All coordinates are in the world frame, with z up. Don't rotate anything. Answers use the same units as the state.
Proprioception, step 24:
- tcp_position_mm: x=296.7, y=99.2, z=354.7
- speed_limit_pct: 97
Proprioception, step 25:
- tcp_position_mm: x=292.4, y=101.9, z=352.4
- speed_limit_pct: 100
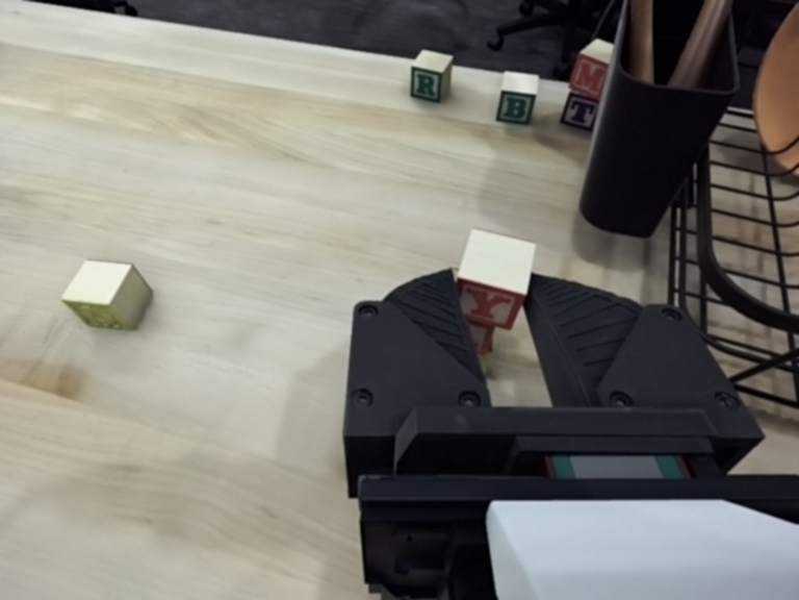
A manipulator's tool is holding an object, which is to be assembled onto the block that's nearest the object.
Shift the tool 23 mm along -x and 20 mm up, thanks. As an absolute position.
x=269.4, y=101.9, z=372.4
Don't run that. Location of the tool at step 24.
x=296.7, y=99.2, z=354.7
